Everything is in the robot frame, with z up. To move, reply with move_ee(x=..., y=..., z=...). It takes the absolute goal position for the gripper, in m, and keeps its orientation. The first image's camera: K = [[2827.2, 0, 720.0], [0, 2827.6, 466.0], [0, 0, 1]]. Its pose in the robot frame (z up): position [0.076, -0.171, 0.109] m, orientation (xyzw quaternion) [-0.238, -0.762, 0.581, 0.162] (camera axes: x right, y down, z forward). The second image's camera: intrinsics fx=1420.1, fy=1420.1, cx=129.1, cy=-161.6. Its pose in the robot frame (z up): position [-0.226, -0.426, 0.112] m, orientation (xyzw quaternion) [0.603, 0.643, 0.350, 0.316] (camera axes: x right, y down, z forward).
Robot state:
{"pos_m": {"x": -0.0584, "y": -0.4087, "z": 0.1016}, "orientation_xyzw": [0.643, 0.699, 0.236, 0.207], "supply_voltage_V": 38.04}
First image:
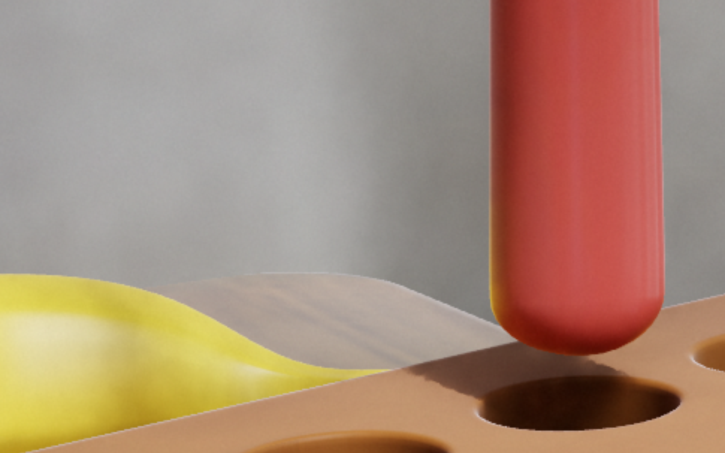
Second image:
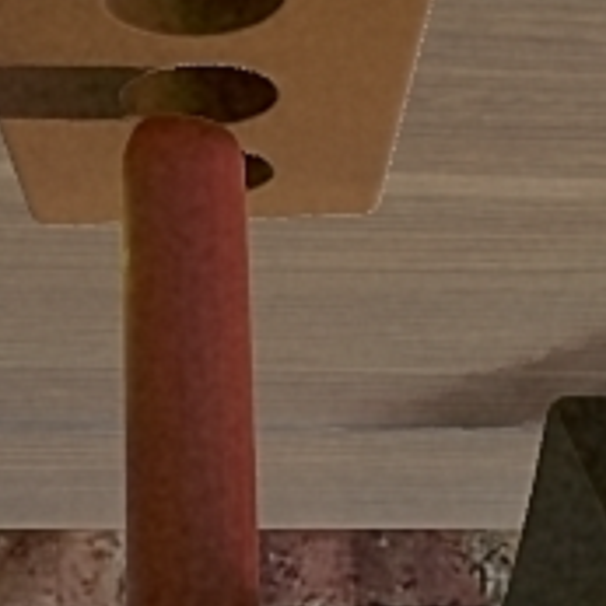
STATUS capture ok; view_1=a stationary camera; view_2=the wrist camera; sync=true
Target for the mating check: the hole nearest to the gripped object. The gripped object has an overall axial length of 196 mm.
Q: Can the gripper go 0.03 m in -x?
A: move_ee(x=-0.0884, y=-0.4087, z=0.1016)

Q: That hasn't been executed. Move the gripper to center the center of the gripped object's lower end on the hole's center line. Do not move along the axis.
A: move_ee(x=-0.0567, y=-0.4062, z=0.1016)

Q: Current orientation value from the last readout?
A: [0.643, 0.699, 0.236, 0.207]
